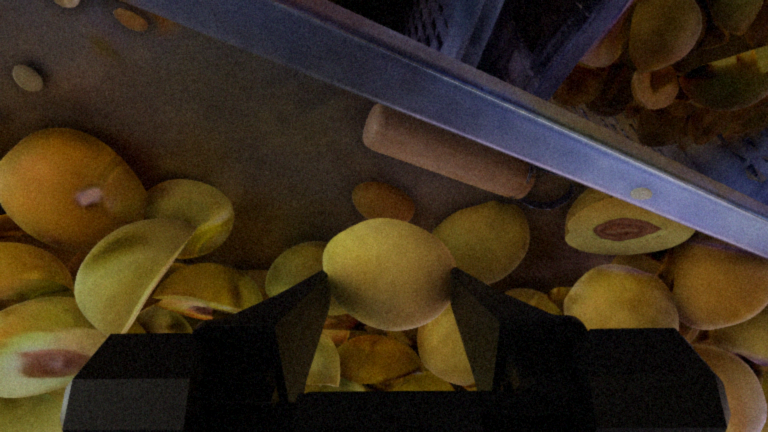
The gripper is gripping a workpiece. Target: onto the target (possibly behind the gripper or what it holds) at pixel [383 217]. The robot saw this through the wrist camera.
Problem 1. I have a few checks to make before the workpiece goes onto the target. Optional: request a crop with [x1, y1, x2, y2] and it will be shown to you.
[270, 140, 510, 380]
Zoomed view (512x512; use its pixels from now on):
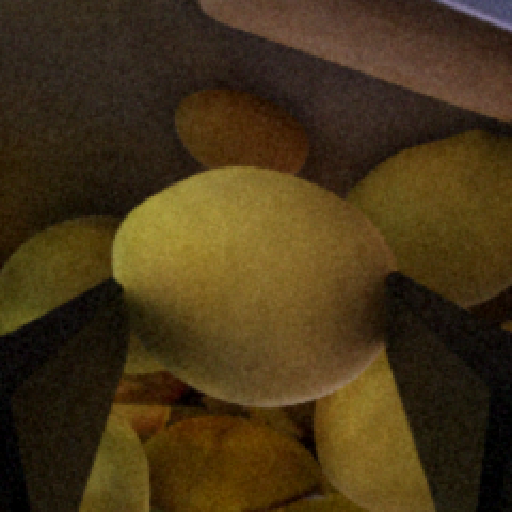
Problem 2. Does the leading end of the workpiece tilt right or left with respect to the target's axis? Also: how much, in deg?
0°
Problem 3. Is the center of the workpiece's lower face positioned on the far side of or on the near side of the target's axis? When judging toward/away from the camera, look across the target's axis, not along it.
near side
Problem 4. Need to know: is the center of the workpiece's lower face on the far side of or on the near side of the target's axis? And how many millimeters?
near side, 5.5 mm
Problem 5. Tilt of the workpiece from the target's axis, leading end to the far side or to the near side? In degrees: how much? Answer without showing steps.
far side, 11°
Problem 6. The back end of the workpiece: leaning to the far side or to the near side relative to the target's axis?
near side
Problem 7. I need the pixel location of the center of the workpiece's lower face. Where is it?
(256, 277)
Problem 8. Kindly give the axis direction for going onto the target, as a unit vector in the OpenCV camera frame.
[-0.02, -0.71, 0.71]
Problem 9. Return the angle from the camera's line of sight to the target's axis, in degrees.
45°
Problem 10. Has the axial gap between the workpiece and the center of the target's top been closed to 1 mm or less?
no
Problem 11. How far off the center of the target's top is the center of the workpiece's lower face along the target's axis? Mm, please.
43.3 mm
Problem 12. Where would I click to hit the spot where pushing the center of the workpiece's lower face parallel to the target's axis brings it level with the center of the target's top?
(251, 150)
